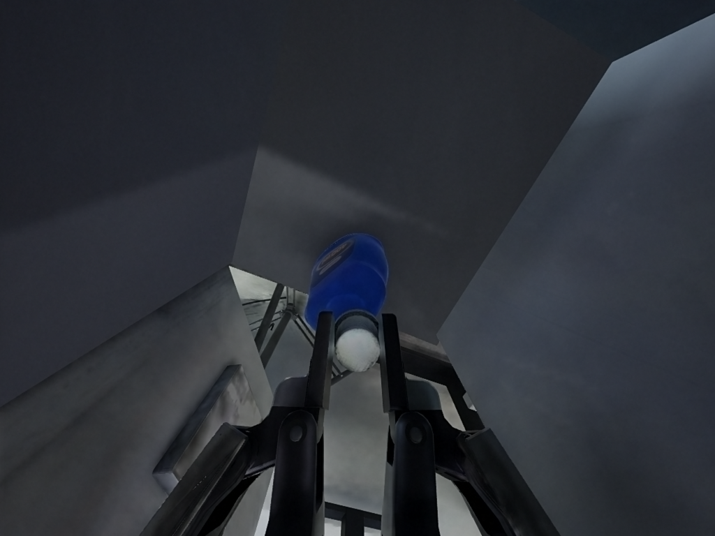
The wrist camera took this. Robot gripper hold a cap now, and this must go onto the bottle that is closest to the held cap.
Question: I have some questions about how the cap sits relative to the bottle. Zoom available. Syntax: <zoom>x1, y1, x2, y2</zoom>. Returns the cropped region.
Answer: <zoom>310, 280, 410, 380</zoom>
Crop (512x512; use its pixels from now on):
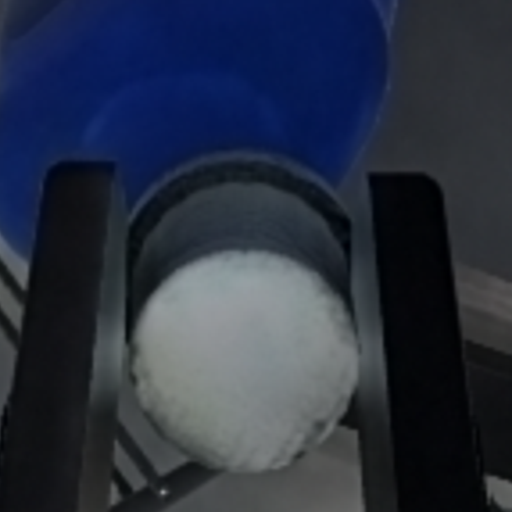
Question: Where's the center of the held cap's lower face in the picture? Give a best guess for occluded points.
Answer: (240, 264)
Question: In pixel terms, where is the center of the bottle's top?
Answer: (156, 216)
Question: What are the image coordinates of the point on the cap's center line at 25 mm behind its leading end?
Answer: (244, 363)
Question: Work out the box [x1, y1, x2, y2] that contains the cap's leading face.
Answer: [119, 144, 360, 383]
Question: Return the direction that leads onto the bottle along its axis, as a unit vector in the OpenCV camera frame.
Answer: [0.00, -0.35, 0.94]
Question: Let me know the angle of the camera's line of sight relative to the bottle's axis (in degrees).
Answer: 34°
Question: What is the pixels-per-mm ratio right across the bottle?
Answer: 8.9
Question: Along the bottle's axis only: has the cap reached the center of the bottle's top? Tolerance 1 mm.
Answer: No
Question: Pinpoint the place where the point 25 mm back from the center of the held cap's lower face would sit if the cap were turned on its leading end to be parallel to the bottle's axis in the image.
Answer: (238, 448)
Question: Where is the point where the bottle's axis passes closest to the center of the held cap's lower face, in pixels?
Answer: (150, 263)
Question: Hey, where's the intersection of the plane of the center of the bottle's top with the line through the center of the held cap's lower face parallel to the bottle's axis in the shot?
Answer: (240, 217)
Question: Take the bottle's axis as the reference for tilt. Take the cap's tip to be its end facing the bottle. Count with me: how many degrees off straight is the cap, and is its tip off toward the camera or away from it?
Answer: 18 degrees, away from the camera.
